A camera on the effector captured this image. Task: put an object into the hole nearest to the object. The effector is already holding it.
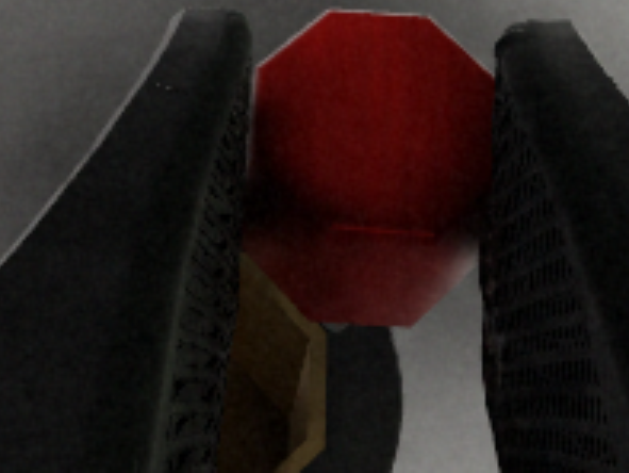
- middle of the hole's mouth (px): [190, 379]
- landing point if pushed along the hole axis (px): [316, 385]
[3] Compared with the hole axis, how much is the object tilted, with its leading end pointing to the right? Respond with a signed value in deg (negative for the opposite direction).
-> 1.0
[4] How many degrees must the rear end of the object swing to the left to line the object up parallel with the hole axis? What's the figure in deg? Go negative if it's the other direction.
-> -1.0
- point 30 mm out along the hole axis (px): [208, 228]
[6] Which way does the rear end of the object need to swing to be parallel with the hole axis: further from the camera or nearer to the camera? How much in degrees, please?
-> 0.7° further
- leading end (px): [334, 319]
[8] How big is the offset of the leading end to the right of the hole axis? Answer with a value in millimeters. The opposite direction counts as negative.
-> 11
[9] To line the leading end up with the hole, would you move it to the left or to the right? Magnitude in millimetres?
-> 11 mm left
